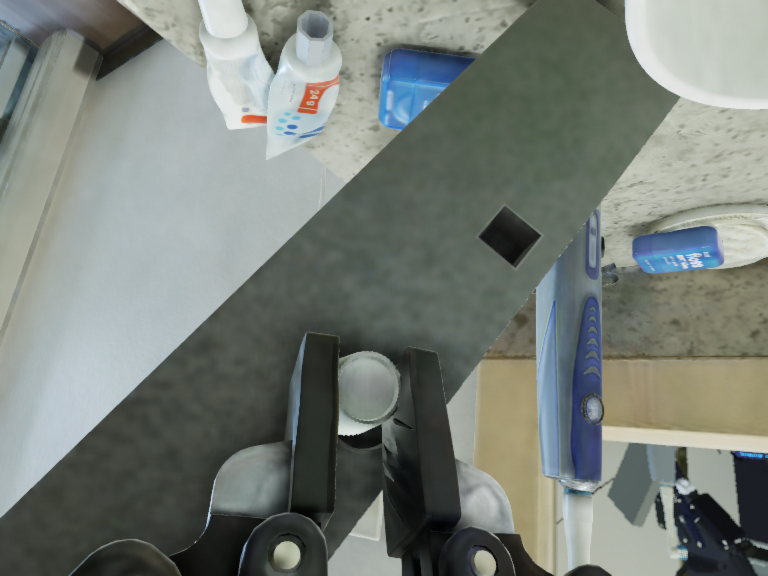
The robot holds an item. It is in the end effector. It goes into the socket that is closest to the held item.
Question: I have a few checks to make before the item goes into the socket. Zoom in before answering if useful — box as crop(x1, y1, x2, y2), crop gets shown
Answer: crop(250, 280, 450, 480)
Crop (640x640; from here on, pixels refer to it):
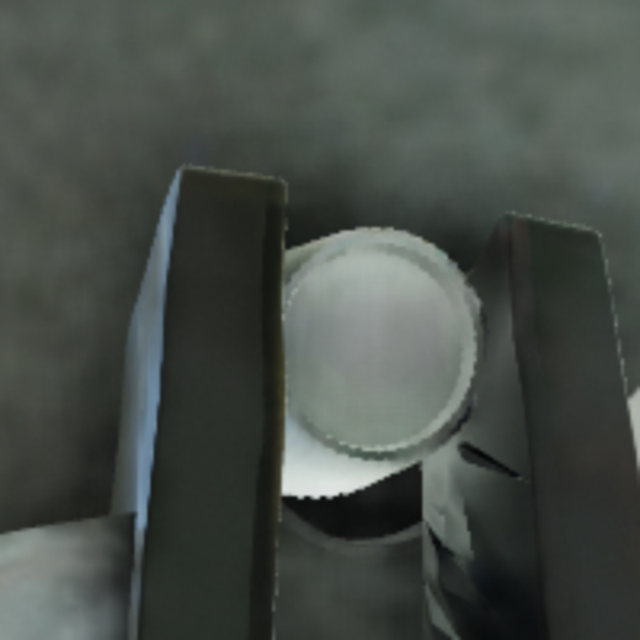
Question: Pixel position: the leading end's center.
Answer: (316, 370)
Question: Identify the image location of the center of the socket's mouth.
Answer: (378, 410)
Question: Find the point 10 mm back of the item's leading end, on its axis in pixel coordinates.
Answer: (345, 360)
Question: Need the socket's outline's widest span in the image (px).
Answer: 261
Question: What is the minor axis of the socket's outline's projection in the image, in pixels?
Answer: 250
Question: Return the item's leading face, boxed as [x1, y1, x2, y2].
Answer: [193, 247, 434, 498]
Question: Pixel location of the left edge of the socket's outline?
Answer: (250, 409)
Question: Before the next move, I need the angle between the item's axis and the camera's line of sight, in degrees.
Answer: 13
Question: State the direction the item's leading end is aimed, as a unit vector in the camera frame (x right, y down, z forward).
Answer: [-0.28, 0.27, 0.92]
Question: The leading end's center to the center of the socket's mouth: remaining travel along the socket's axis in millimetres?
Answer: Hard to tell when looking along the axis: roughly 0 to 11 mm. A side view would help.
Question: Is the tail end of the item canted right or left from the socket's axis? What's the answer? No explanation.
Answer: right
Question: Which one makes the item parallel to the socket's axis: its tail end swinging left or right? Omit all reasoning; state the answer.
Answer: left
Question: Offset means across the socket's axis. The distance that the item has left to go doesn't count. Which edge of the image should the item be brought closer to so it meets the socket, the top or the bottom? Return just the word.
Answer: bottom
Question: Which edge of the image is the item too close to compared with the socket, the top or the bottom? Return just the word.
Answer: top
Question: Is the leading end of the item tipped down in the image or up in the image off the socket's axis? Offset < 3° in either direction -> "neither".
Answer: neither
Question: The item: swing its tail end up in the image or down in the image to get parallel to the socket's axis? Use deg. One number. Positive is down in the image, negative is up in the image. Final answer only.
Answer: 0
